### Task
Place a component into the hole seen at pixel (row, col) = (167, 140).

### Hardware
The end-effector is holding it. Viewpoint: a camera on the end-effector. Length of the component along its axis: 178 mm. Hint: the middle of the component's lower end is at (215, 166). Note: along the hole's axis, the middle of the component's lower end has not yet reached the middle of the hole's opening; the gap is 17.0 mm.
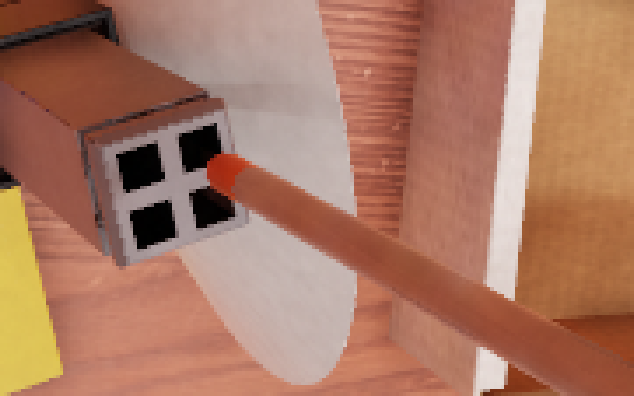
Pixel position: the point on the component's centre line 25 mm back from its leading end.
(282, 203)
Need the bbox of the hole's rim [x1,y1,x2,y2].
[114, 140, 165, 193]
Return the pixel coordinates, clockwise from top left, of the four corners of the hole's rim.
(114, 153), (157, 140), (165, 180), (123, 193)
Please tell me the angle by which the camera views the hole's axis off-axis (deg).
20
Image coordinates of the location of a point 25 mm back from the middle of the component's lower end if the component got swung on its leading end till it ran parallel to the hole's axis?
(274, 209)
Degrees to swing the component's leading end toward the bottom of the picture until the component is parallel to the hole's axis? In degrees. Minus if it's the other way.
-1
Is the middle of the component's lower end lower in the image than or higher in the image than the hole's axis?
higher
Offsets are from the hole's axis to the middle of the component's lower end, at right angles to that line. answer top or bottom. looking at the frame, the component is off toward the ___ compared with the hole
top
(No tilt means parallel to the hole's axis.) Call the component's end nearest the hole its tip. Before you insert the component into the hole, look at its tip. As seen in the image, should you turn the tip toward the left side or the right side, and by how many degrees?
The right side, 2 degrees
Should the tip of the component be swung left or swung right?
It should be swung right.
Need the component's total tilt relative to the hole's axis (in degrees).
3
